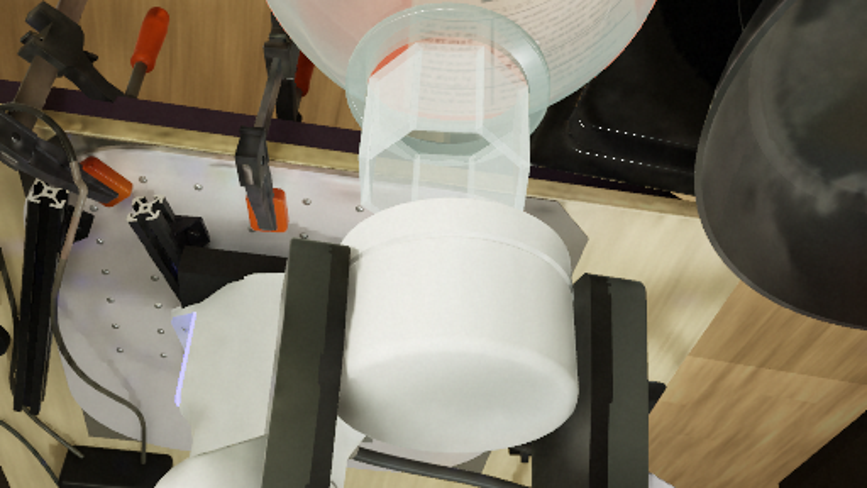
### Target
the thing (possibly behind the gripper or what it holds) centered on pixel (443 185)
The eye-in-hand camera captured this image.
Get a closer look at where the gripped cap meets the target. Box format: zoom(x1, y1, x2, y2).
zoom(260, 60, 680, 480)
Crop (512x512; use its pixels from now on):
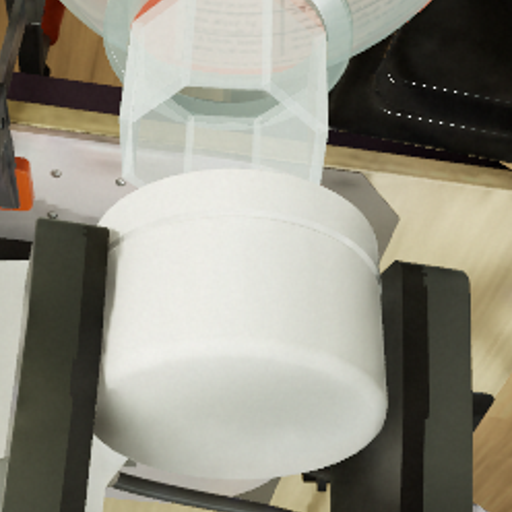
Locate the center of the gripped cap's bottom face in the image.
(234, 254)
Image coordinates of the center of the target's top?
(222, 154)
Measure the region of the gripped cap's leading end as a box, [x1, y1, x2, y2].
[92, 165, 377, 326]
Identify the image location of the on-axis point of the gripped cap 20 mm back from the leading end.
(230, 421)
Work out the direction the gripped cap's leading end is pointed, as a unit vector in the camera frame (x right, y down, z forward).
[0.03, -0.81, 0.58]
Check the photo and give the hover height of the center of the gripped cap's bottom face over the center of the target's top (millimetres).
15 mm
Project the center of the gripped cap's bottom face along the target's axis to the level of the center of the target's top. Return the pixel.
(237, 155)
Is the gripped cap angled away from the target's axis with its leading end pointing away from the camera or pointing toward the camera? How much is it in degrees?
Toward, 4 degrees
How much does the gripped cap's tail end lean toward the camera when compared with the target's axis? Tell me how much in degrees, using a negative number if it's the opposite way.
-4
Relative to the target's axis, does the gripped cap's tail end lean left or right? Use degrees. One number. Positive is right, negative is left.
1
